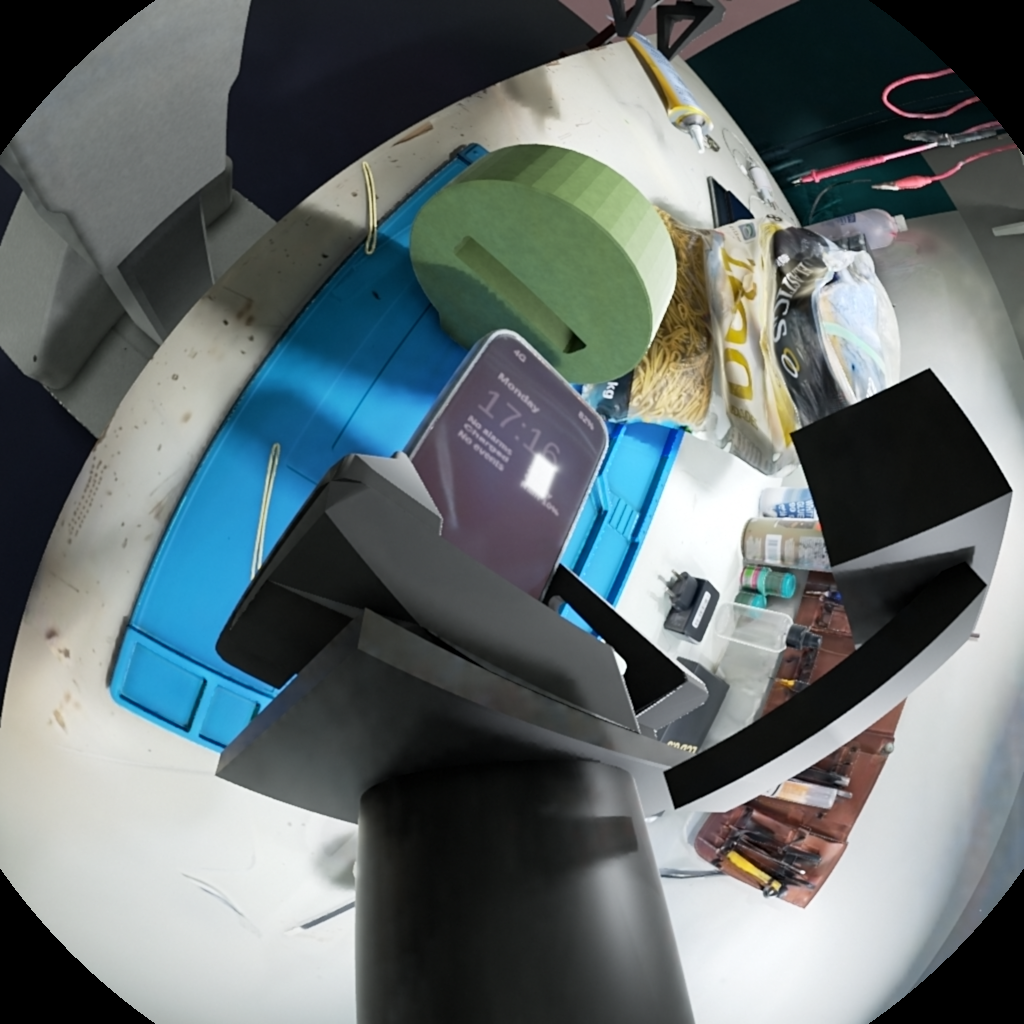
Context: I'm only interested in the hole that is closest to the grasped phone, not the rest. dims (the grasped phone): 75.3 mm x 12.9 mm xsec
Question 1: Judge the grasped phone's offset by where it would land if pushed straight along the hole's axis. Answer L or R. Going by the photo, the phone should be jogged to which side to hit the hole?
L
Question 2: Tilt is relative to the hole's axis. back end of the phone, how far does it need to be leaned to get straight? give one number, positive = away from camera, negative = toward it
+7°
